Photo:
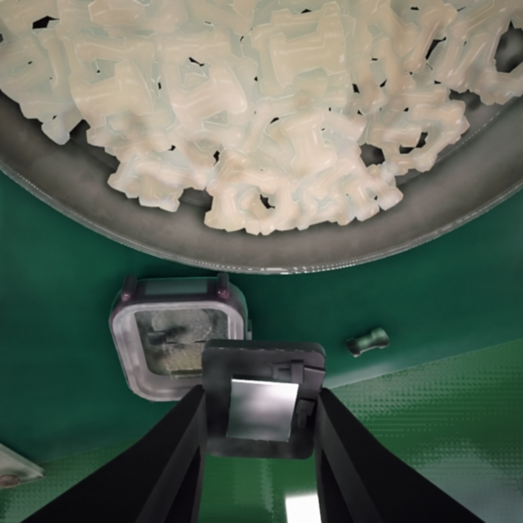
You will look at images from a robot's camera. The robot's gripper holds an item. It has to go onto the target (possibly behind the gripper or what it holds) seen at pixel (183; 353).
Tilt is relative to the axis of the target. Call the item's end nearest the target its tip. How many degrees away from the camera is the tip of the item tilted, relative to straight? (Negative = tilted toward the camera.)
12°

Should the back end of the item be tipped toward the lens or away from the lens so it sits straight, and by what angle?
Away from the lens, 12°

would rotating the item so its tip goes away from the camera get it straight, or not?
no

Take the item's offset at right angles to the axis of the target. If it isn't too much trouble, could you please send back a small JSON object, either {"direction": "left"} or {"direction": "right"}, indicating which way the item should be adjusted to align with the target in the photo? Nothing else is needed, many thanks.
{"direction": "left"}

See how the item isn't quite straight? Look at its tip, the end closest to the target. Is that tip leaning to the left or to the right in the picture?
Right
